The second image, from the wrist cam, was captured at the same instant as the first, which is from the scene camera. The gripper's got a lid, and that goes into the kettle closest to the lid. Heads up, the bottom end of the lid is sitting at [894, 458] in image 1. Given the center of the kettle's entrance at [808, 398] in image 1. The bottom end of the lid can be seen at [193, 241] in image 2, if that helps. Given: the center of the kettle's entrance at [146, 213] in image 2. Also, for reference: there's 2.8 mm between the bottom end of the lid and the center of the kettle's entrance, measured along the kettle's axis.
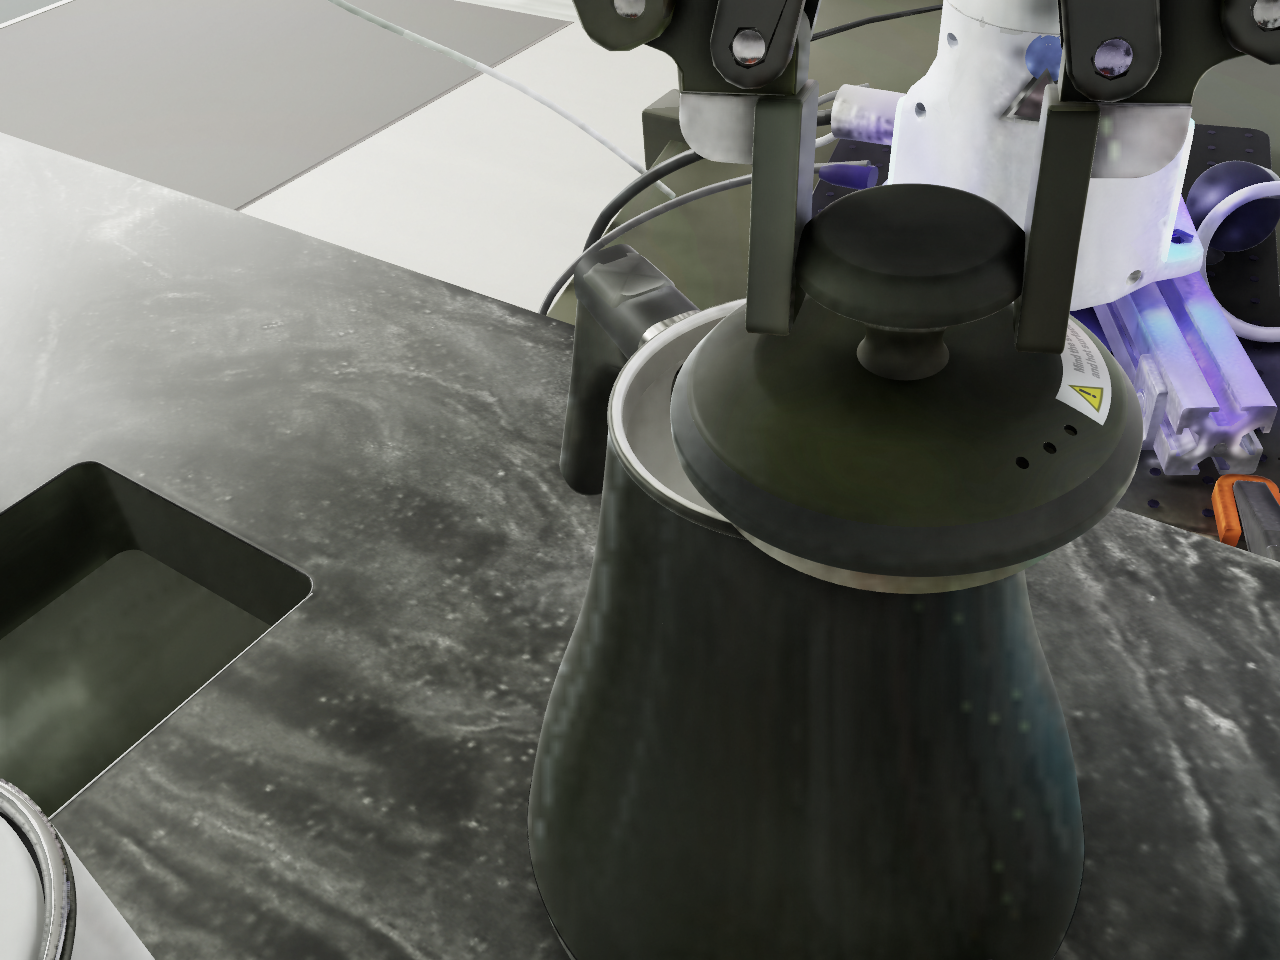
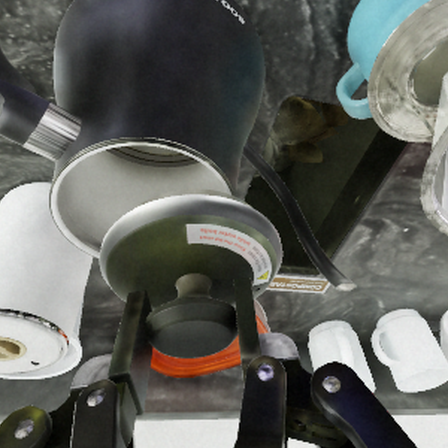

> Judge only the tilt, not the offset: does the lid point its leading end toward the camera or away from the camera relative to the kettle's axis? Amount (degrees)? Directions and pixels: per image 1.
0°
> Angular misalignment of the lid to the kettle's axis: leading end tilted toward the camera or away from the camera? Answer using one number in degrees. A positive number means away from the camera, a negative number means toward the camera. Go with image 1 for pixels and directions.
0
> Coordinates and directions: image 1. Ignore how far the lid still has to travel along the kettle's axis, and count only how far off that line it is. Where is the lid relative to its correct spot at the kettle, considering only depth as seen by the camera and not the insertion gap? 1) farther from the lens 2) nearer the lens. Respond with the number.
2
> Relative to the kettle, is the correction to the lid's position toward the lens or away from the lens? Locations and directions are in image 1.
Away from the lens
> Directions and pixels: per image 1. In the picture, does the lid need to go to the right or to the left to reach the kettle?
It needs to go to the left.
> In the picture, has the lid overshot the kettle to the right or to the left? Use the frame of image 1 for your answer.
It has overshot to the right.
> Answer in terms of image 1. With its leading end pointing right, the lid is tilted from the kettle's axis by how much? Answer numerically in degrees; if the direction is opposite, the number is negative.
0
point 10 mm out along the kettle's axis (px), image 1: [809, 357]
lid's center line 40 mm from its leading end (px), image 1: [909, 270]
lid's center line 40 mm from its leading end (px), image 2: [193, 321]
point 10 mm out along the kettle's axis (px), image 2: [144, 230]
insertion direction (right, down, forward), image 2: [-0.11, -0.61, 0.78]
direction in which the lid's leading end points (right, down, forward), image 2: [-0.10, -0.62, 0.78]
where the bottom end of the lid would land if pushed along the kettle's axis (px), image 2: [193, 236]
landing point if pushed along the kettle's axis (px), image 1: [893, 470]
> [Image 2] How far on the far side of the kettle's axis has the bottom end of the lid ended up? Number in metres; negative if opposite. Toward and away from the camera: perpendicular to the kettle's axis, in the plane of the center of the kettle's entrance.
+0.0147
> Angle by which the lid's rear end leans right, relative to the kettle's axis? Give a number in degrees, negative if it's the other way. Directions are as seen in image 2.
0
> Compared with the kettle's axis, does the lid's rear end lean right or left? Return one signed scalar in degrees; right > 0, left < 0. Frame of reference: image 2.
0
